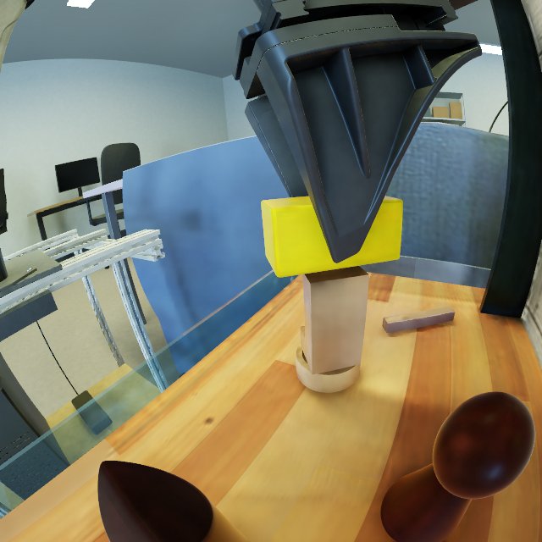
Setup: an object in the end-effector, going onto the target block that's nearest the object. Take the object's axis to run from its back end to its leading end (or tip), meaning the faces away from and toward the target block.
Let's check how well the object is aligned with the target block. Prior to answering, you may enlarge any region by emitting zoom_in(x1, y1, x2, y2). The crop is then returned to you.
zoom_in(230, 110, 460, 340)
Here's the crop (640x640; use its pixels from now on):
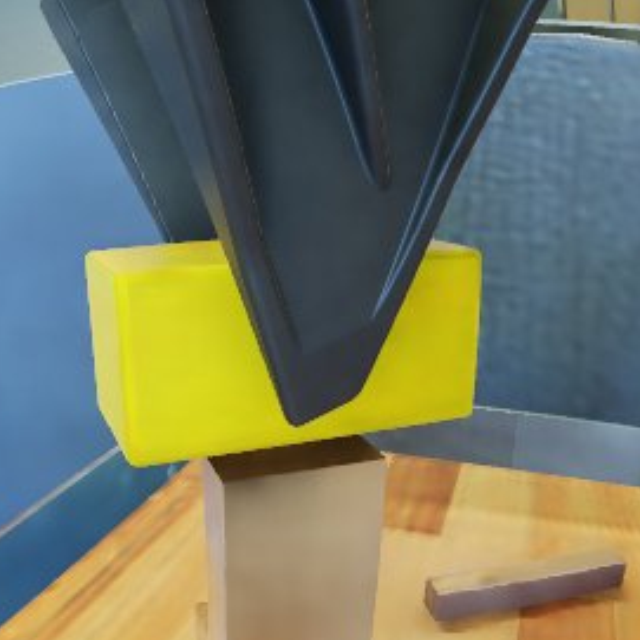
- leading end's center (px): (284,412)
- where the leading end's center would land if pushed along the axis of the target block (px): (284,451)
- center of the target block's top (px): (293,451)
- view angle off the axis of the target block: 67°
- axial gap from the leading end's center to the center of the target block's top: 7.3 mm
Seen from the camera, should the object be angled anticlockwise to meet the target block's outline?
No
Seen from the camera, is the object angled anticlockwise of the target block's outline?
Yes
